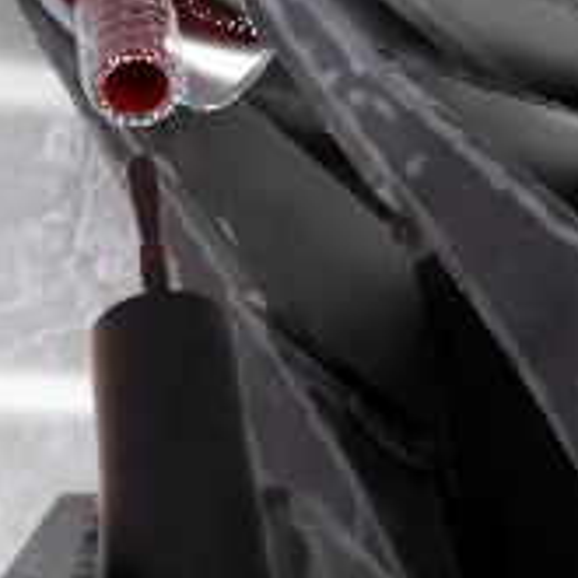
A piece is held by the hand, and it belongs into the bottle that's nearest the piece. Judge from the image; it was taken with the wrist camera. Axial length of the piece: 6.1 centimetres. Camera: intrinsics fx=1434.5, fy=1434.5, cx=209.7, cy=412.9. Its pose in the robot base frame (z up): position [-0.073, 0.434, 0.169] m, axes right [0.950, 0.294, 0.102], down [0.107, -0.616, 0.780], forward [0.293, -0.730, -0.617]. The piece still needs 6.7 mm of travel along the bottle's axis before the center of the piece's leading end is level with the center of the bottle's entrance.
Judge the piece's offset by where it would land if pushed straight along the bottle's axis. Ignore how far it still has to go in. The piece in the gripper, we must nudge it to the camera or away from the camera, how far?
To the camera, 4.8 mm.
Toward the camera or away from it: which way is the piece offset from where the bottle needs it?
Away
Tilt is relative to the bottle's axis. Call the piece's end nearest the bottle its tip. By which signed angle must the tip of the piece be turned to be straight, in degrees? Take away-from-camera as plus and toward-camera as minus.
+3°
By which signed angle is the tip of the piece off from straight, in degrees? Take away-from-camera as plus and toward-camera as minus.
-3°
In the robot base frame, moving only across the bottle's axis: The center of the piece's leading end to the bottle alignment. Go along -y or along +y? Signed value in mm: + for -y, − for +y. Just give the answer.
-4.6
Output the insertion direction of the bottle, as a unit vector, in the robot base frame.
[0.00, 0.00, -1.00]
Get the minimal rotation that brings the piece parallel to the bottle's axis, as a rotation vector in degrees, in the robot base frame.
[-3, -1, 0]
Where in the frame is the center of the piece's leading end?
[140, 161]
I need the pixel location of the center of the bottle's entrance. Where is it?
[135, 88]
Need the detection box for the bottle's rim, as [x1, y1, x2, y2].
[103, 61, 168, 114]
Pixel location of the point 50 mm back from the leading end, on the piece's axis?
[183, 551]
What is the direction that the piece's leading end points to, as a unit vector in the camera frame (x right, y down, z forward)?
[-0.11, -0.81, 0.57]
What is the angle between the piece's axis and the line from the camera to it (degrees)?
45°
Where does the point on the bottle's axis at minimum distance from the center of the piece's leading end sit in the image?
[140, 128]
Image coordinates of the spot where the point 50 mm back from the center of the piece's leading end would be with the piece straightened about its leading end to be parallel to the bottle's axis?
[181, 535]
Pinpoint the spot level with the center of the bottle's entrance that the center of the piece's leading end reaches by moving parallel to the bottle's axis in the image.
[136, 122]
